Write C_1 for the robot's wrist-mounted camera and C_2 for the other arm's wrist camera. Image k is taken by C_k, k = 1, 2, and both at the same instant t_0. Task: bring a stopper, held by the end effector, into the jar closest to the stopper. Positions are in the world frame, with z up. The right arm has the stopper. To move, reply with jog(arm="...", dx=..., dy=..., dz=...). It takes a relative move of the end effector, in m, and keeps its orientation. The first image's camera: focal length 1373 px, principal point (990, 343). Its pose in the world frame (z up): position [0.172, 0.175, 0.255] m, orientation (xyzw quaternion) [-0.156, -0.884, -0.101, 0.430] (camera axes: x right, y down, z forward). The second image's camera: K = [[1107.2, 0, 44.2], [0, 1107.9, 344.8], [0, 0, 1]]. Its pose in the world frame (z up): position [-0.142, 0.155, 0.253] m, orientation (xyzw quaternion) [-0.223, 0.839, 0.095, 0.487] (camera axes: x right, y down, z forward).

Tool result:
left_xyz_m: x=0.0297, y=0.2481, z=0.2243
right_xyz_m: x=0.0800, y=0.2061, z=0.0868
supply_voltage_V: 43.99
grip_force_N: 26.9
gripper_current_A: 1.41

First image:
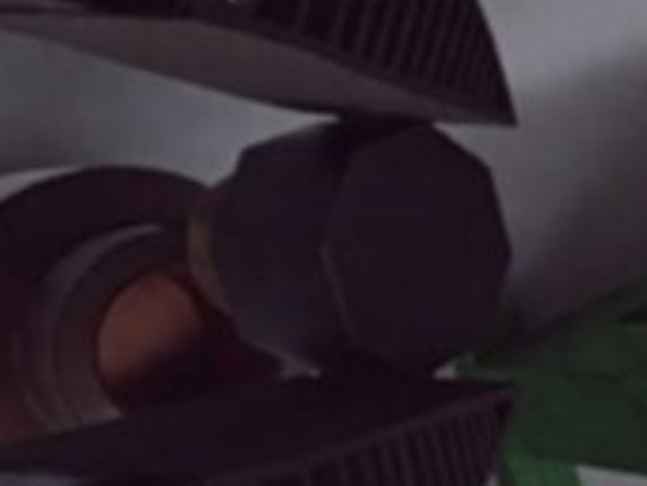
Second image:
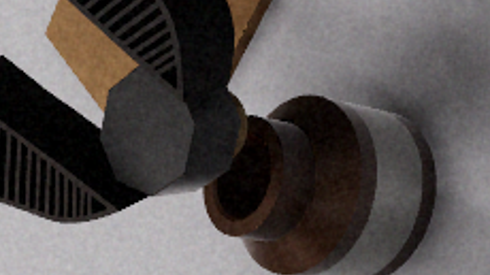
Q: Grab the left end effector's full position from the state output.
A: x=0.0297, y=0.2481, z=0.2243
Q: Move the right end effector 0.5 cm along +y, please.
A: jog(arm="right", dx=0.0000, dy=0.0050, dz=0.0000)
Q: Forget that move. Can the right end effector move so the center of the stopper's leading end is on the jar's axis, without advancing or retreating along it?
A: jog(arm="right", dx=0.0050, dy=0.0134, dz=0.0000)
